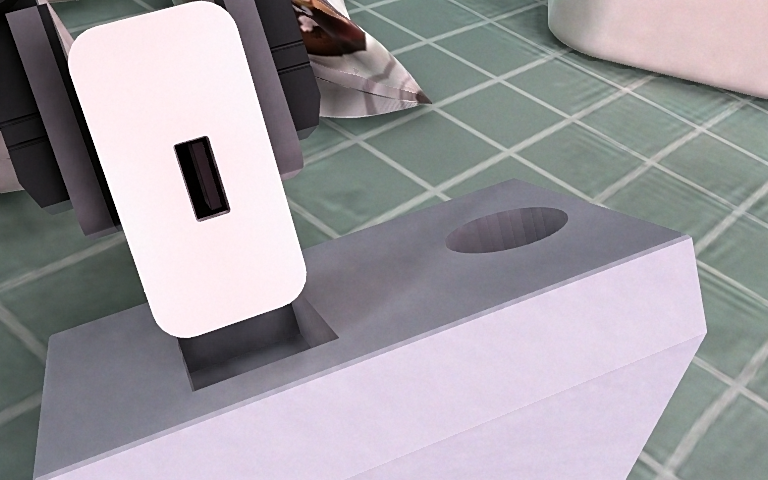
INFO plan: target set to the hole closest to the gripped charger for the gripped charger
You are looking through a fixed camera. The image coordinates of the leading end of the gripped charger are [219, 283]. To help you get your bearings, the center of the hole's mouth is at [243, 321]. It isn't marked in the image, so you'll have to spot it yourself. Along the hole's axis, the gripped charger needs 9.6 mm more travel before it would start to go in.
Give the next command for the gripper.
Move the gripped charger 2.0 mm to the right and 2.5 mm away from the viewer. Then guide it straight in.

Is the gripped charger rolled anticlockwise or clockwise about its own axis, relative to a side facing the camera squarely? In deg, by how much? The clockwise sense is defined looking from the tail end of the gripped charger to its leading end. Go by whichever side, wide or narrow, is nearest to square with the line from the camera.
3° anticlockwise

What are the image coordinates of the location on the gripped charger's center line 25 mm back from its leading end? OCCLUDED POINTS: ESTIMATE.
[179, 156]

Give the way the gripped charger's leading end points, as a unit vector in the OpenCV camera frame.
[0.24, 0.93, 0.29]

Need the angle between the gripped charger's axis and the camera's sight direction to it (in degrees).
74

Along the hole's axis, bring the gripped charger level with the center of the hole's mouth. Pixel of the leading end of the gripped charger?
[234, 329]

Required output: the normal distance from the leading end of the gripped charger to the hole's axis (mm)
3.2
